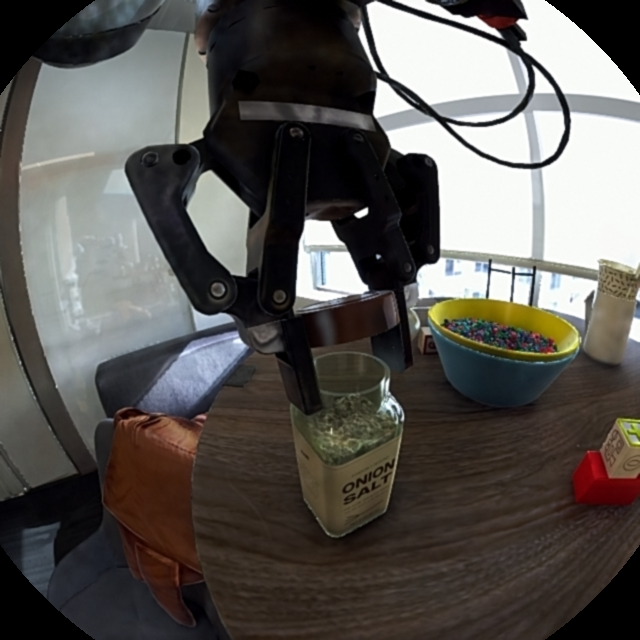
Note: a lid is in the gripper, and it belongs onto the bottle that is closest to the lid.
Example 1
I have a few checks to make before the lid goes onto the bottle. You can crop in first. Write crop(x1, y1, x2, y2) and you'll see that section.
crop(250, 260, 430, 440)
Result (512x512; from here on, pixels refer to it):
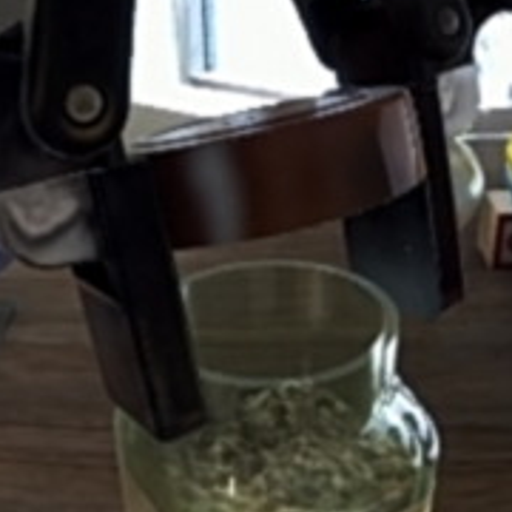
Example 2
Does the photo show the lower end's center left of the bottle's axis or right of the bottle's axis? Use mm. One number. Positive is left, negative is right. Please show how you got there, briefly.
Lower end at [267, 202], bottle at [270, 314]
Gap along the axis ≈ 18.0 mm
Pushed straight on, it lands at [269, 312]
Its miss has a component of 1.8 px left
Scale that way ≈ 6.63 px/mm
Offset = 1.8 / 6.63 = 0.3 mm
Final answer: 0.3
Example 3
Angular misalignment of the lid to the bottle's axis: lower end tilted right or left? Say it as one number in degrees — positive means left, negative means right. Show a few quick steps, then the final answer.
Lower end at [267, 202]
10 mm back along its center line: [252, 133]
If it were straight, that would be at [265, 134]
The difference has a component of 13.5 px left
At about 7.19 px/mm, that's 13.5 / 7.19 = 1.9 mm
Its tail end leans asin(1.9 / 10) = 11° that way, so its lower end points right
Final answer: -11
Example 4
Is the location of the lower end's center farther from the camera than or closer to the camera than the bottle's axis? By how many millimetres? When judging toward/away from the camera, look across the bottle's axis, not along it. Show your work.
Lower end at [267, 202], bottle at [270, 314]
Gap along the axis ≈ 18.0 mm
Pushed straight on, it lands at [269, 312]
Its miss has a component of 2.0 px farther from the camera
Scale that way ≈ 3.24 px/mm
Offset = 2.0 / 3.24 = 0.6 mm
Final answer: Farther, 0.6 mm
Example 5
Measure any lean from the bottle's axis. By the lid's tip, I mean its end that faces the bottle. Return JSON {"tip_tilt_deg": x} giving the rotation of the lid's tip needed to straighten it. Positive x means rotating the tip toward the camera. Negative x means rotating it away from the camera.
{"tip_tilt_deg": -10}
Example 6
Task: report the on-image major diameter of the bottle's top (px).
255 px
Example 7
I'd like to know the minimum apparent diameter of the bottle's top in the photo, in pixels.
128 px
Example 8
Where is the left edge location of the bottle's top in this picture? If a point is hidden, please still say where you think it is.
[143, 315]
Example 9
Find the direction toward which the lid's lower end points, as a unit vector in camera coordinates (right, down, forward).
[0.22, 0.97, 0.12]
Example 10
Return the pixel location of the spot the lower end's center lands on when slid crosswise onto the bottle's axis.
[269, 203]
